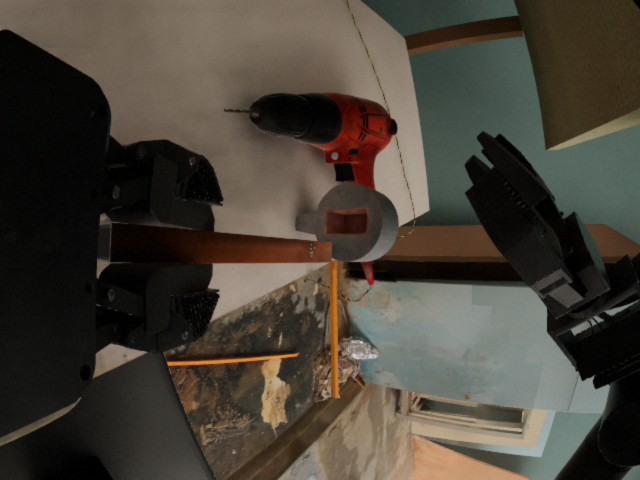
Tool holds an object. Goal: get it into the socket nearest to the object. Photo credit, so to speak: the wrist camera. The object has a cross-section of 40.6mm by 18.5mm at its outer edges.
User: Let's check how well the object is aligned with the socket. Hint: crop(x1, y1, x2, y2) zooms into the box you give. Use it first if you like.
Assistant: crop(150, 130, 390, 370)
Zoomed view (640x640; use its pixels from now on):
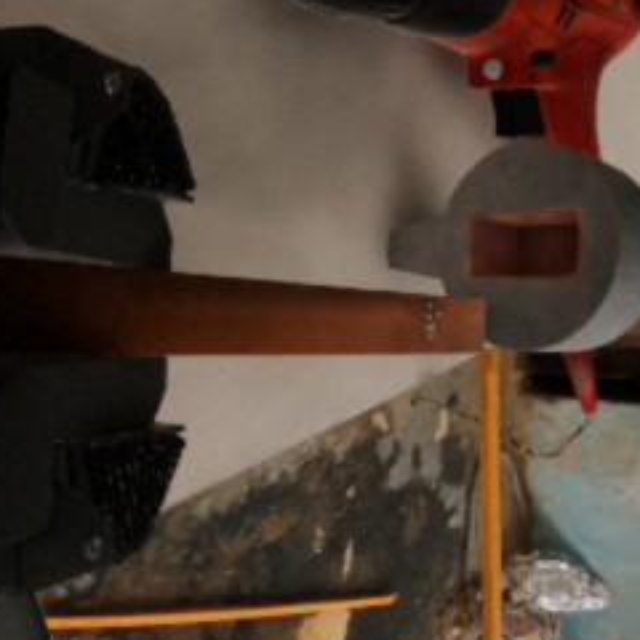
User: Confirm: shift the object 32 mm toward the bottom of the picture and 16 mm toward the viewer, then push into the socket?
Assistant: Not yet. That move goes the wrong way. Tilt the object's rear end 3° away from the viewer, pivoting on its leading end. Move the object 32 mm toward the top of the picture and 16 mm toward the viewer. Then push it straight in.
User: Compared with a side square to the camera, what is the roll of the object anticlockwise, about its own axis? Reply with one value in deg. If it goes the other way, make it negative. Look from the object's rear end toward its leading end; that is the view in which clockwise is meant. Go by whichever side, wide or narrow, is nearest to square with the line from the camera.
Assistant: 0
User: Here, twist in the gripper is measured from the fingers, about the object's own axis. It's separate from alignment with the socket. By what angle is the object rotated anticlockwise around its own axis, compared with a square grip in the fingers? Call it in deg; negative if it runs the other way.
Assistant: 0
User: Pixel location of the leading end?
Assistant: (436,325)
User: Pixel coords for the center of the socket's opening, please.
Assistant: (523,244)
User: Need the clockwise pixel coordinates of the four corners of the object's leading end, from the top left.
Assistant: (391,298), (485,299), (484,354), (389,349)
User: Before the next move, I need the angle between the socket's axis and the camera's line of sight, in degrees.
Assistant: 31
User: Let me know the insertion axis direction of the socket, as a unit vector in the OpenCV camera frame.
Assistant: [0.58, 0.05, 0.81]
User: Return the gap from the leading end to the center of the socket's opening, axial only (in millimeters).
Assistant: 26
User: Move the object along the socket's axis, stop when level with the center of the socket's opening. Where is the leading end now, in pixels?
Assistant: (478,326)
